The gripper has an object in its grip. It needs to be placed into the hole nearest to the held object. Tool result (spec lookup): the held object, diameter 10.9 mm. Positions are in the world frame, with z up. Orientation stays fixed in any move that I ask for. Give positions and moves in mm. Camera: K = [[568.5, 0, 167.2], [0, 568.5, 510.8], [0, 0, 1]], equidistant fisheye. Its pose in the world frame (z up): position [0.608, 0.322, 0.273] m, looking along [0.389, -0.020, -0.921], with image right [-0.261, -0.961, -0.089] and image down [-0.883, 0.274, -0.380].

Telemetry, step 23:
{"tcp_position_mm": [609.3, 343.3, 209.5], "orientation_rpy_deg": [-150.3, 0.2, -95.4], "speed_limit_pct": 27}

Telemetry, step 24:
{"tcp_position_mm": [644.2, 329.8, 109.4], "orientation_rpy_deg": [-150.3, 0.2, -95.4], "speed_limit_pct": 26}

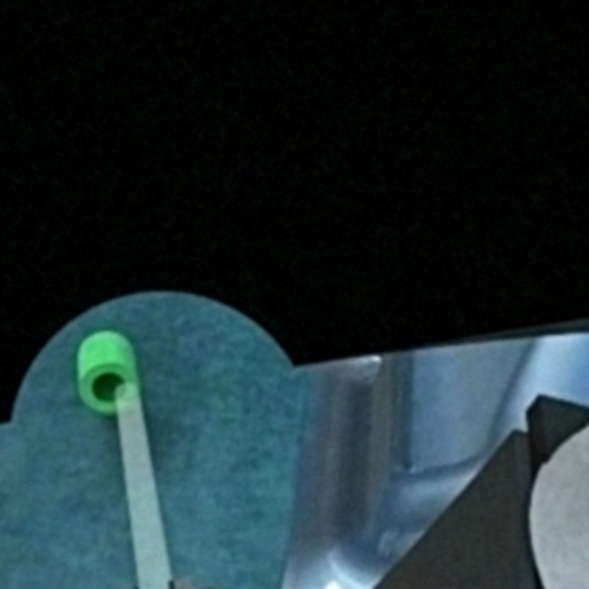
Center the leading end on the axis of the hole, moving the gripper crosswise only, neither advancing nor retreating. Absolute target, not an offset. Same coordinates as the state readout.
[646.3, 337.3, 113.1]
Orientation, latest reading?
[-150.3, 0.2, -95.4]
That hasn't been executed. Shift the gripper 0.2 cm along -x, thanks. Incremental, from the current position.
[-2.0, 0.0, 0.0]
